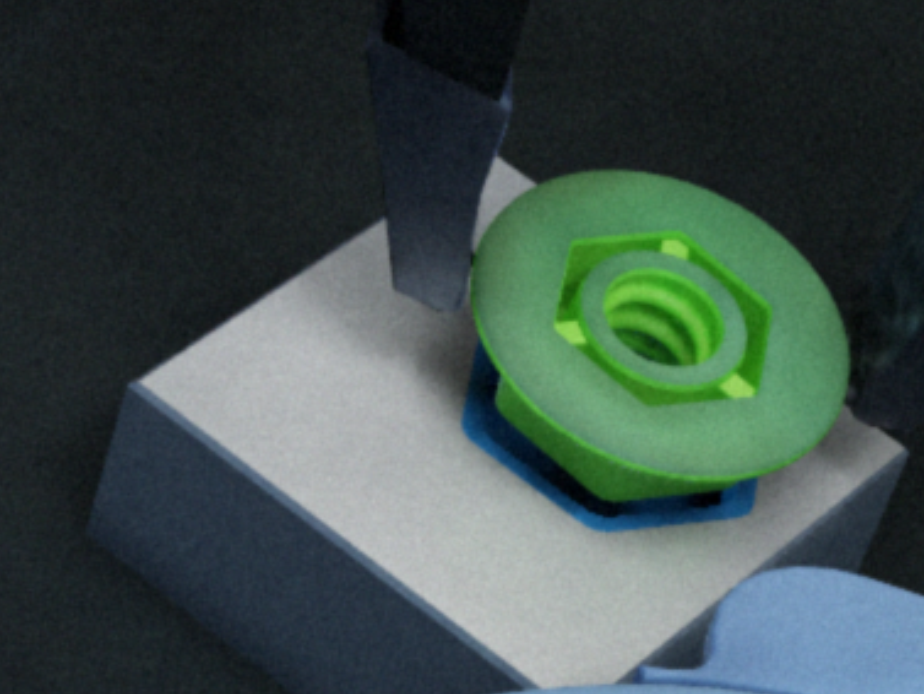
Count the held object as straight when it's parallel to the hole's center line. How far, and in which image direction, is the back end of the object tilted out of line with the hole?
3.8° to the right

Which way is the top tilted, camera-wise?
Toward the camera.

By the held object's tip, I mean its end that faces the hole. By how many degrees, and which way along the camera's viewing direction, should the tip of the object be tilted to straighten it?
5.7° toward the camera

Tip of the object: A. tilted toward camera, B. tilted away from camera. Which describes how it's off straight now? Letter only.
B
